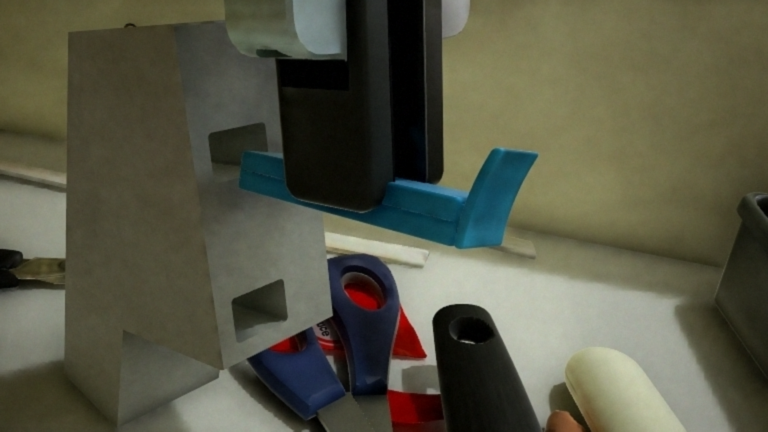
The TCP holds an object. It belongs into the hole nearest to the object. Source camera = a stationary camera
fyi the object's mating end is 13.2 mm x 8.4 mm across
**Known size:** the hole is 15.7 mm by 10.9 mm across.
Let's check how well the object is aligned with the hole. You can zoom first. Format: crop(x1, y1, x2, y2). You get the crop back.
crop(140, 30, 460, 350)
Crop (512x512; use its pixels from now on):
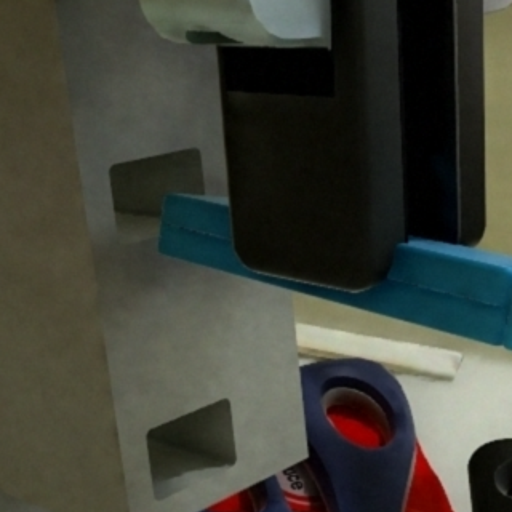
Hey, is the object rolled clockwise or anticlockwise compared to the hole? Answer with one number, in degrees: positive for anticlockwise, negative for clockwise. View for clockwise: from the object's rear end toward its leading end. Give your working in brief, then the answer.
Across its leading end, its midline runs from x=193, y=254 to x=200, y=194
Matched to the hole, that would run from x=198, y=254 to x=194, y=194
So it's rolled about 14° clockwise
Final answer: -14
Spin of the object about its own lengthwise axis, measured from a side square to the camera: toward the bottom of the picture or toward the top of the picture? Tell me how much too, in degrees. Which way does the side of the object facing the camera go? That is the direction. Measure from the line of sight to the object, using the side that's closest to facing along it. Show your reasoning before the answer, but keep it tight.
Across its leading end, its midline runs from x=193, y=254 to x=200, y=194
Square to the camera, that would run from x=190, y=254 to x=203, y=194
So it's rolled about 8° toward the bottom of the picture
Final answer: down, 8 degrees
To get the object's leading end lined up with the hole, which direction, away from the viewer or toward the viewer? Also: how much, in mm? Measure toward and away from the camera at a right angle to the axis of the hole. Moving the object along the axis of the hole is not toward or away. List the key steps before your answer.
Leading end at x=196, y=224, hole at x=160, y=195
Gap along the axis ≈ 6.4 mm
Pushed straight in, it lands at x=166, y=220
Its miss has a component of 8.3 px away from the viewer
Scale that way ≈ 5.82 px/mm
Offset = 8.3 / 5.82 = 1.4 mm
Final answer: toward, 1.4 mm
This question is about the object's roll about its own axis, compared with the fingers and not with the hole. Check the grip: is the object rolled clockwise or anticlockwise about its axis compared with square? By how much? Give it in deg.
clockwise, 14 degrees
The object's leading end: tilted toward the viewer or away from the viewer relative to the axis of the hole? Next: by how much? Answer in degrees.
toward, 1 degree
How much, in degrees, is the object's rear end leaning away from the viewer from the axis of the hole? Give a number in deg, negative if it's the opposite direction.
1
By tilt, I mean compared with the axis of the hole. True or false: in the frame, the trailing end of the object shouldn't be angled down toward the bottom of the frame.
True
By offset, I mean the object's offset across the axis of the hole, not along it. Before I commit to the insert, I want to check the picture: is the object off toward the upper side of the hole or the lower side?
It's off toward the lower side in the picture.
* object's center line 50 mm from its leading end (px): x=503, y=293
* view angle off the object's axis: 42 degrees
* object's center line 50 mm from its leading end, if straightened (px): x=502, y=263
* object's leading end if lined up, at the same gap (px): x=191, y=198
